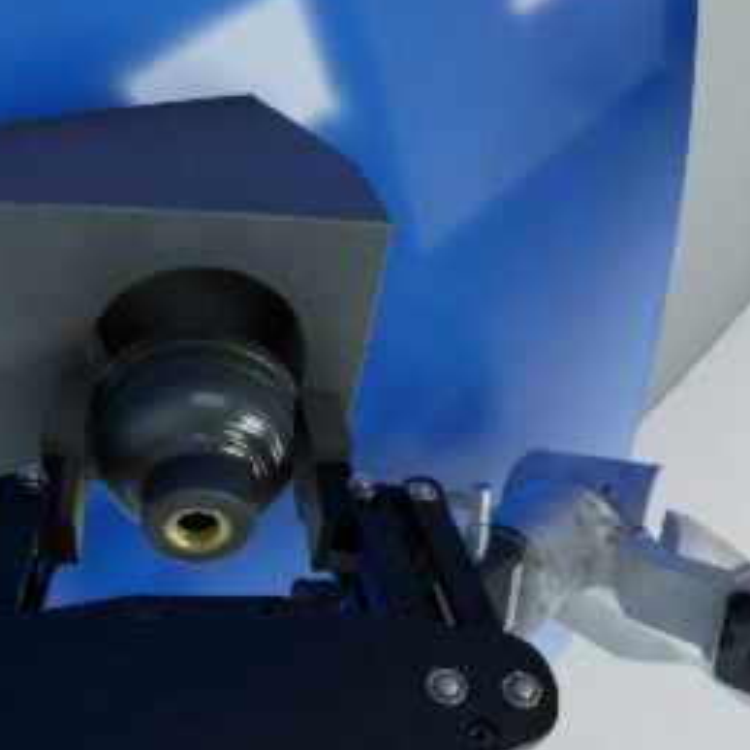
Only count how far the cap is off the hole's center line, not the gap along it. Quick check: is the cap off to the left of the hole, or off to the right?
It's off to the left.

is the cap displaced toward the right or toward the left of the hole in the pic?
toward the left

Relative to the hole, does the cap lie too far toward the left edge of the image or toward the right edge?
It lies too far toward the left edge.

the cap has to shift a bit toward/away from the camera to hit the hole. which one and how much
toward, 7.0 mm

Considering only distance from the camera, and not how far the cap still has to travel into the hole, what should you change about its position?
Move it closer to the camera
